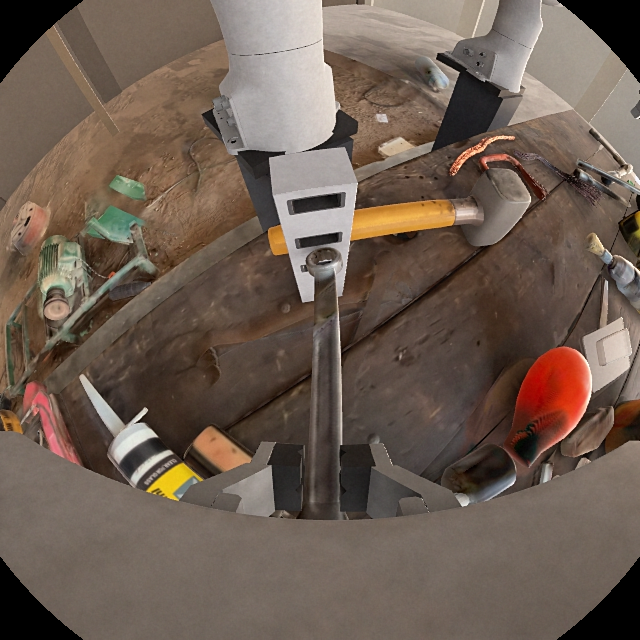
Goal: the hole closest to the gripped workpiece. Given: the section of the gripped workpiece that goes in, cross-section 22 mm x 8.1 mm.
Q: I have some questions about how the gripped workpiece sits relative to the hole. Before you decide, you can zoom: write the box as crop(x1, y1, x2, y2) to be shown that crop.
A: crop(280, 230, 420, 370)
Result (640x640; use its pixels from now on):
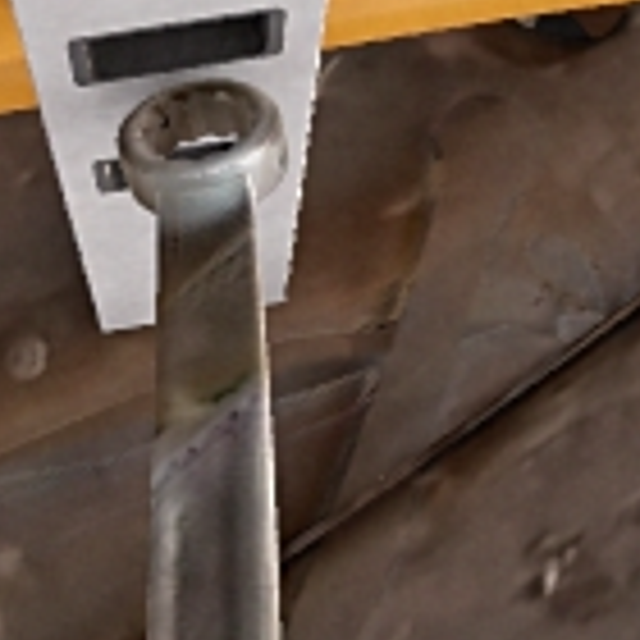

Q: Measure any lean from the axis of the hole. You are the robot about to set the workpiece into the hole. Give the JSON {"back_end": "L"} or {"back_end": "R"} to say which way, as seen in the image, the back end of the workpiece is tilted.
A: {"back_end": "L"}

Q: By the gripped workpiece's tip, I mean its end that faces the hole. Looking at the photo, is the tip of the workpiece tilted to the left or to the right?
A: To the right.

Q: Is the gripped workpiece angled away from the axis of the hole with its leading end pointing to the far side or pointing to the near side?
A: far side

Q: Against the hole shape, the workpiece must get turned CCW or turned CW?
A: CW

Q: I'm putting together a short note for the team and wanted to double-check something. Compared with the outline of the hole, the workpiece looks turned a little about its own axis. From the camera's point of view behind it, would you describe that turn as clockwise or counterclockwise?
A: Counterclockwise

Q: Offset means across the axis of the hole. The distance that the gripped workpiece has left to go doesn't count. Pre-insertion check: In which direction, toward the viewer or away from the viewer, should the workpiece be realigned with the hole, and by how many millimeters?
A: Toward the viewer, 8.1 mm

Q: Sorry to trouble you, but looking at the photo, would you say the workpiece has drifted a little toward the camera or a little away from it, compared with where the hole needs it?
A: away

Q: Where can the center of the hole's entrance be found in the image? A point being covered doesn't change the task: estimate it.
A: [178, 47]

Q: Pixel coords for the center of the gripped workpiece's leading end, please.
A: [200, 101]

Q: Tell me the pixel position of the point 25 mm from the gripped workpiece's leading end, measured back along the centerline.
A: [199, 215]

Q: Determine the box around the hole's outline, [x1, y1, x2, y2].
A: [83, 12, 269, 81]

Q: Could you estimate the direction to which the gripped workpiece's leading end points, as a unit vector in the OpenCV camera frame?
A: [0.02, -0.75, 0.66]

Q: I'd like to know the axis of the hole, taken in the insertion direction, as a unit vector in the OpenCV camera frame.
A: [-0.17, -0.95, 0.25]

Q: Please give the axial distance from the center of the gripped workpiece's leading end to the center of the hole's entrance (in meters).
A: 0.0045

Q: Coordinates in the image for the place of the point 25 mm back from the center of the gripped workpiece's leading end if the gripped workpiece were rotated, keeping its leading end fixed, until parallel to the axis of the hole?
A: [233, 265]

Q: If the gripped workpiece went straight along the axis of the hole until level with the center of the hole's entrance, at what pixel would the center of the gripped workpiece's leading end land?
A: [194, 74]
